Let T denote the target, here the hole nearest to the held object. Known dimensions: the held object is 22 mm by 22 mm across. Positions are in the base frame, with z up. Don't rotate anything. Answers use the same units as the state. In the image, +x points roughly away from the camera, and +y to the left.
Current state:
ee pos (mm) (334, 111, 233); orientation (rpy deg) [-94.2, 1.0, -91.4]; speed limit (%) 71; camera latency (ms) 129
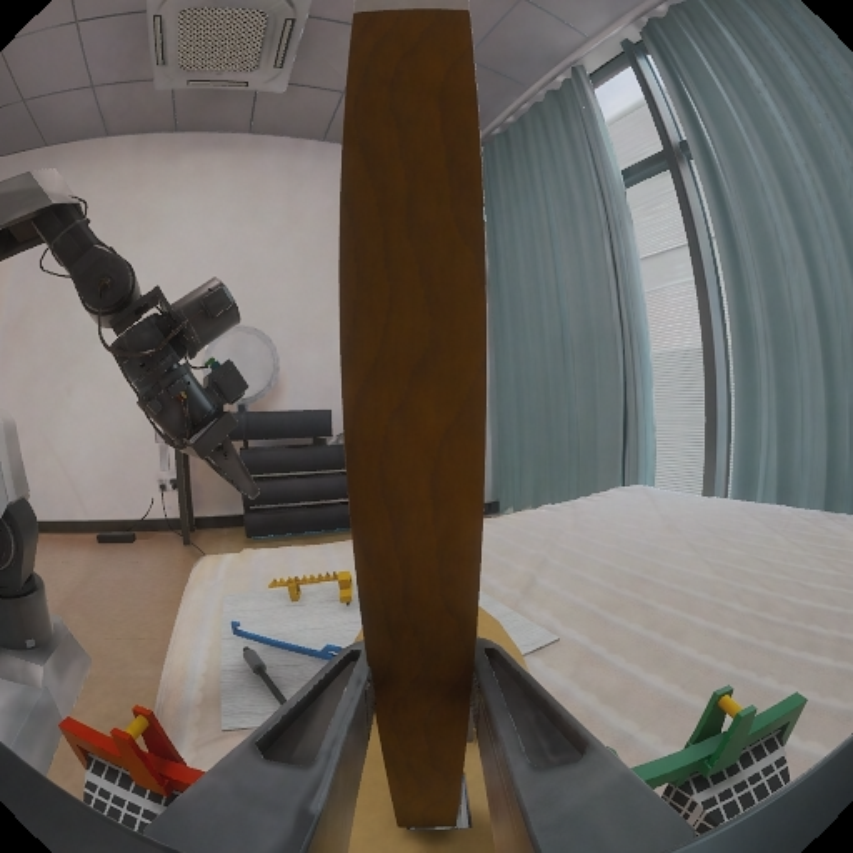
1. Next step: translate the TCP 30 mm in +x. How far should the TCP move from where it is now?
(30, 0, 0)
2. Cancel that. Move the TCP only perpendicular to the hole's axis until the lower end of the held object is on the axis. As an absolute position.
(339, 106, 233)
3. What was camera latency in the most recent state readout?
129 ms
